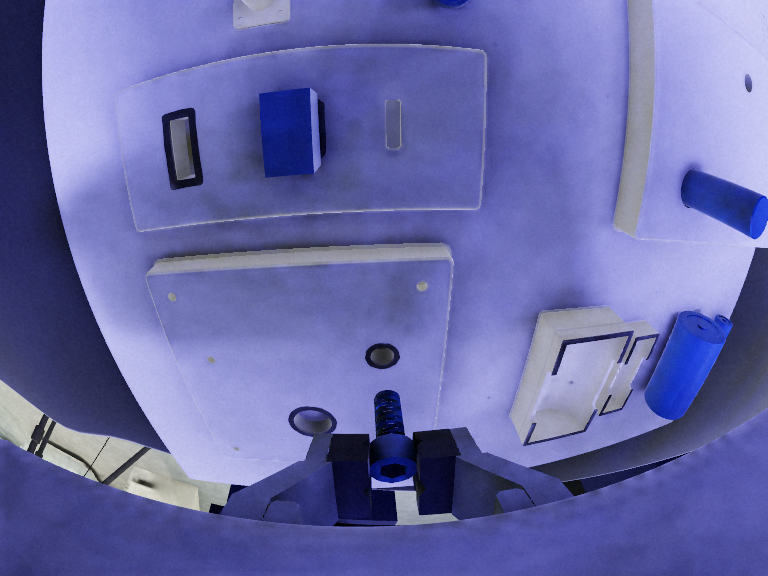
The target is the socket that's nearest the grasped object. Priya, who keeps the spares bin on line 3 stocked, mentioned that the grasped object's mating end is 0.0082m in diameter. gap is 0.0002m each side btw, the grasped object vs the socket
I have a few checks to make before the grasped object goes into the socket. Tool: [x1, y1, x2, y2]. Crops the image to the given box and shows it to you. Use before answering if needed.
[280, 330, 480, 530]
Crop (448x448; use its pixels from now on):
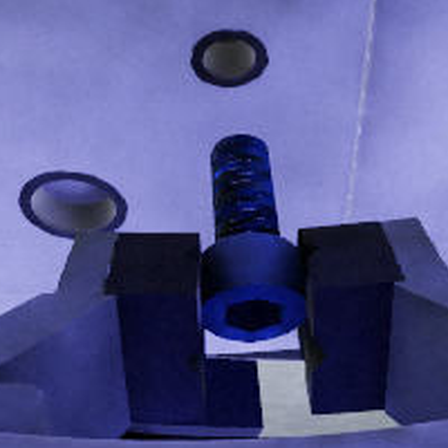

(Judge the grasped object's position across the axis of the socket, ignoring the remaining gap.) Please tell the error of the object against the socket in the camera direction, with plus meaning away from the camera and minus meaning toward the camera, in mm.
-2 mm

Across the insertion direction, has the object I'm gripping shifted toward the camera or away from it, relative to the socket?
It has shifted toward the camera.

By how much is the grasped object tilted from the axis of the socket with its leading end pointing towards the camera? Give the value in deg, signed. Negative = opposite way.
-2

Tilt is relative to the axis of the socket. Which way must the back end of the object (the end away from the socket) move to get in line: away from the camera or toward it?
Away from the camera

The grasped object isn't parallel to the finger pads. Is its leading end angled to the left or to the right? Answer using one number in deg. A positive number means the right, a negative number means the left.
-1
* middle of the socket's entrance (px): [229, 59]
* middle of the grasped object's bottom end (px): [239, 152]
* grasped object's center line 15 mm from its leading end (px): [245, 232]
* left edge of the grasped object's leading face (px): [210, 154]
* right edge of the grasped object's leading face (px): [268, 149]
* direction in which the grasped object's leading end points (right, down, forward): [-0.05, -0.43, 0.90]
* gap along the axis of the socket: 23 mm
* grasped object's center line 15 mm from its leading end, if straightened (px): [247, 235]
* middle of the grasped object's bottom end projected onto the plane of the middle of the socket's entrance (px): [229, 51]
